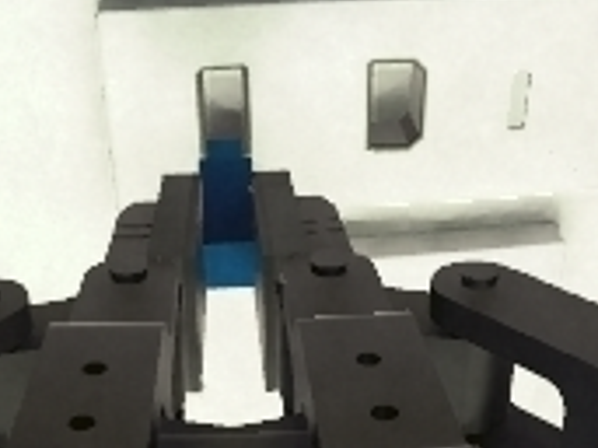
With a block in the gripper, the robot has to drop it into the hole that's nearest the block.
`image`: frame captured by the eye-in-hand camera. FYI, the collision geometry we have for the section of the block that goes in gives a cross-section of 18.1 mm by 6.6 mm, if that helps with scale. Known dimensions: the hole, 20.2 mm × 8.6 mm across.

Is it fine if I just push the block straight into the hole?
Yes. It's lined up and straight, so guide it straight in.
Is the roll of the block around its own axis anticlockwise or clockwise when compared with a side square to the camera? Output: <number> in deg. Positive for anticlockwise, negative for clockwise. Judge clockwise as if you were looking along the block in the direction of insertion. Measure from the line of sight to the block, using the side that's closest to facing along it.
+2
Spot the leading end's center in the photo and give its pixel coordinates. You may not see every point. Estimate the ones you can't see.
[227, 179]
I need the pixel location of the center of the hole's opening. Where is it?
[224, 113]
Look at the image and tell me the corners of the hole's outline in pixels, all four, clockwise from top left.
[201, 71], [243, 69], [246, 153], [207, 155]
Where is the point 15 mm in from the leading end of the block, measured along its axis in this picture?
[230, 226]
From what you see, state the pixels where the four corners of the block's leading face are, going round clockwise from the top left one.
[206, 139], [241, 136], [248, 216], [214, 219]
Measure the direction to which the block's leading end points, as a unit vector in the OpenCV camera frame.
[-0.01, -0.45, 0.89]
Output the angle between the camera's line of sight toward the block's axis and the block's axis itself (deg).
33
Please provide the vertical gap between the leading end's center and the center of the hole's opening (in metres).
0.027
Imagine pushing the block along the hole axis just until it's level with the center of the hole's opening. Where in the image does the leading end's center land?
[224, 113]
